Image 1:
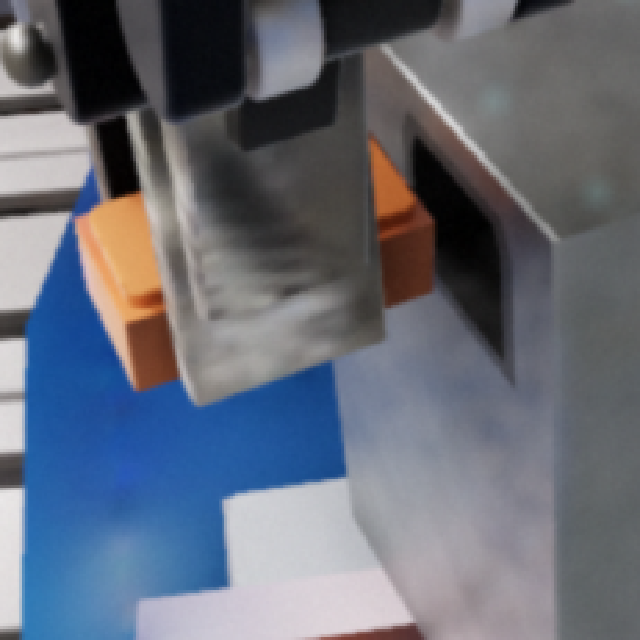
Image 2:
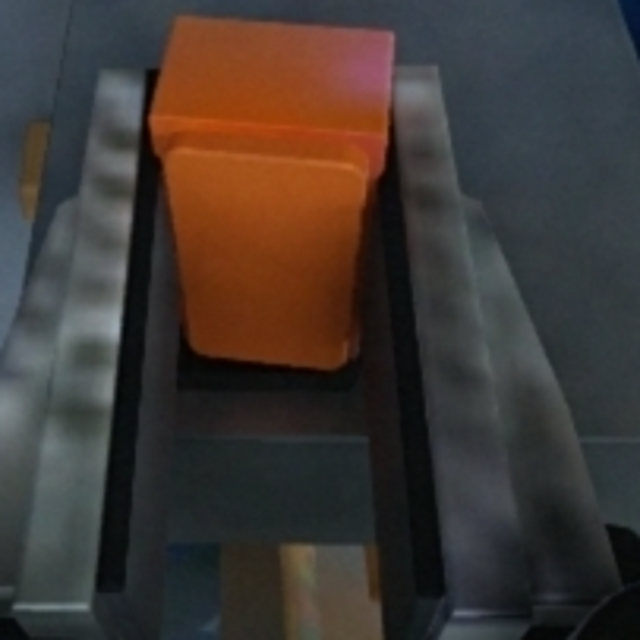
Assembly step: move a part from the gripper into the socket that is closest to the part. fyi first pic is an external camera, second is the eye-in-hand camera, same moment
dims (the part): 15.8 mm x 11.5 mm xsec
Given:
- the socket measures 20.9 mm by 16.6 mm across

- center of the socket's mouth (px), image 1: (456, 243)
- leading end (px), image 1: (402, 202)
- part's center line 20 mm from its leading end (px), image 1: (217, 261)
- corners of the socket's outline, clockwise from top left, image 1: (409, 125), (500, 233), (504, 363), (418, 252)
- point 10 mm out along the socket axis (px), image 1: (366, 272)
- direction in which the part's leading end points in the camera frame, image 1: [0.91, -0.31, 0.29]
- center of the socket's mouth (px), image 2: (234, 295)
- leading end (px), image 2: (274, 312)
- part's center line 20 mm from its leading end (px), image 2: (273, 185)
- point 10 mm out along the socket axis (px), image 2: (232, 239)
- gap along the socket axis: 4.1 mm
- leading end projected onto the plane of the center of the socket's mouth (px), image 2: (273, 334)
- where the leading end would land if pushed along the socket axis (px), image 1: (438, 190)
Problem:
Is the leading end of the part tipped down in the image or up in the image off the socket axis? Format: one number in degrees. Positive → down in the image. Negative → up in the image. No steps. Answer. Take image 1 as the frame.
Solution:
0
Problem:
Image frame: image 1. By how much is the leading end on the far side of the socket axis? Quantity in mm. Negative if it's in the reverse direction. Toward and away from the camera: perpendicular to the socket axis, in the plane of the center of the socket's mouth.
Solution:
+0.3
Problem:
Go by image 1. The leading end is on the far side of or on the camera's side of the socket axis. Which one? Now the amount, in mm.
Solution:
0.3 mm to the far side
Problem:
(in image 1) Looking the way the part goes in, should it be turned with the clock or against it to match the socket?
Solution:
Against it
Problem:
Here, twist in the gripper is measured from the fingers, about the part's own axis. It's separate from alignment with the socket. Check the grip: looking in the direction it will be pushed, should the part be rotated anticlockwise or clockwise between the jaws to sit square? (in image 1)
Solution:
It should be rotated anticlockwise between the jaws.
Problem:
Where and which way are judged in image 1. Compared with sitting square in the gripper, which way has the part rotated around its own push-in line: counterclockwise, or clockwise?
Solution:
It has rotated clockwise, by 7 degrees.
